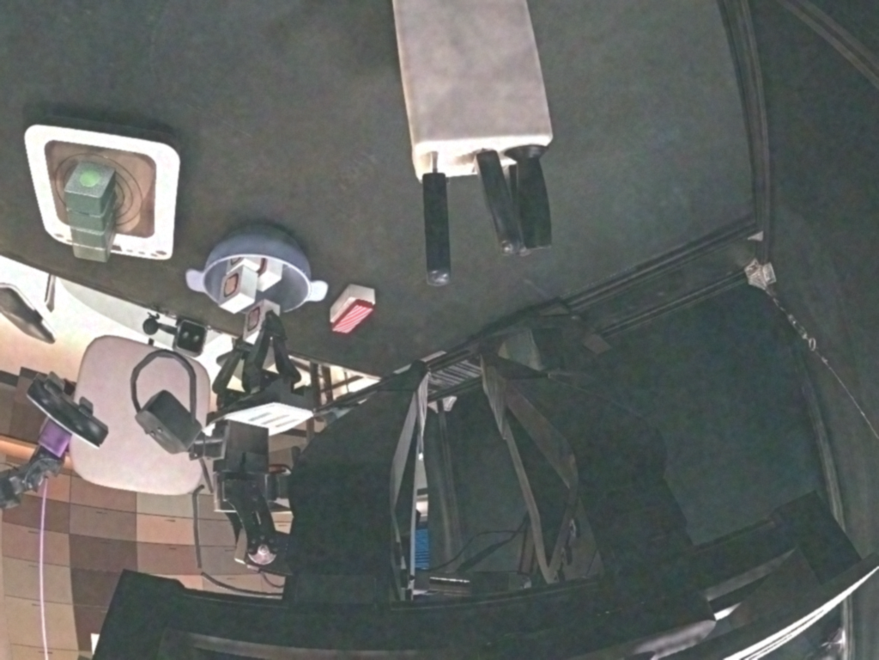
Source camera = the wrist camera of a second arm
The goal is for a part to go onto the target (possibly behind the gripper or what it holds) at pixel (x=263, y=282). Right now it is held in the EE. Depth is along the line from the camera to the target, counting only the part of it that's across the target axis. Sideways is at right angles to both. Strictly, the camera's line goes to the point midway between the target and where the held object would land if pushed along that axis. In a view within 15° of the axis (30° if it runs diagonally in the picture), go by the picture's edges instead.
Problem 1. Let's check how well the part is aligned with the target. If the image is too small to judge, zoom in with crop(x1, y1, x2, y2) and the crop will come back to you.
crop(220, 240, 320, 340)
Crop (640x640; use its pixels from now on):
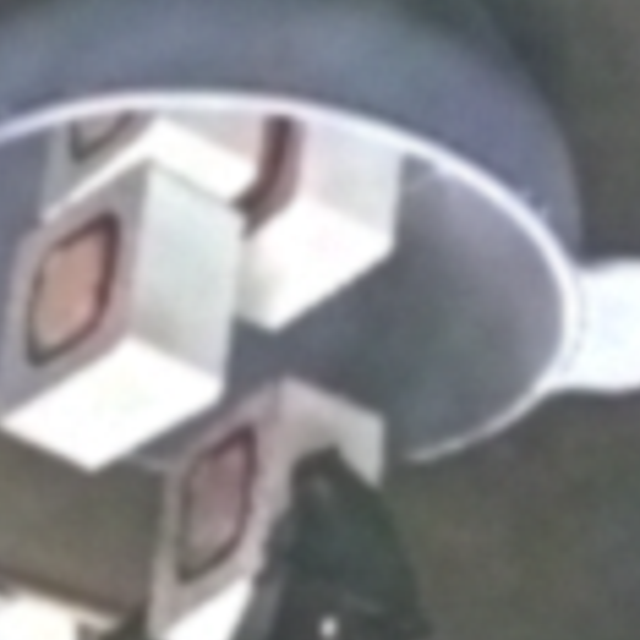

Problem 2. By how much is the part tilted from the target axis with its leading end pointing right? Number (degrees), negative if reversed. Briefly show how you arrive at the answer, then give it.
Leading end at (275, 429)
20 mm back along its center line: (265, 533)
If it were straight, that would be at (266, 533)
The difference has a component of 1.0 px left
At about 5.85 px/mm, that's 1.0 / 5.85 = 0.2 mm
Its rear end leans asin(0.2 / 20) = 1° that way, so its leading end points right
So: 1

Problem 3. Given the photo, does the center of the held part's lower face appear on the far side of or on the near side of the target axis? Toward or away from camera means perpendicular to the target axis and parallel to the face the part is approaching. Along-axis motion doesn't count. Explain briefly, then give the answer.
Leading end at (275, 429), target at (281, 271)
Gap along the axis ≈ 25.4 mm
Pushed straight on, it lands at (287, 303)
Its miss has a component of 30.6 px to the far side
Scale that way ≈ 3.11 px/mm
Offset = 30.6 / 3.11 = 9.8 mm
So: far side

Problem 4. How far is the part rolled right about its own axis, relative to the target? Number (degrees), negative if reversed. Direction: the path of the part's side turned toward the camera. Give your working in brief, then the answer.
Across its leading end, its midline runs from (225, 408) to (324, 449)
Matched to the target, that would run from (225, 407) to (324, 450)
So it's rolled about 1° left
So: -1
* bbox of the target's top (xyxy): [174, 203, 392, 335]
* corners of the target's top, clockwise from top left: (174, 291), (291, 203), (392, 251), (272, 335)
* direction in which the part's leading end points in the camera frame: [-0.11, -0.89, 0.44]
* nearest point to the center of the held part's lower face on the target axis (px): (268, 399)
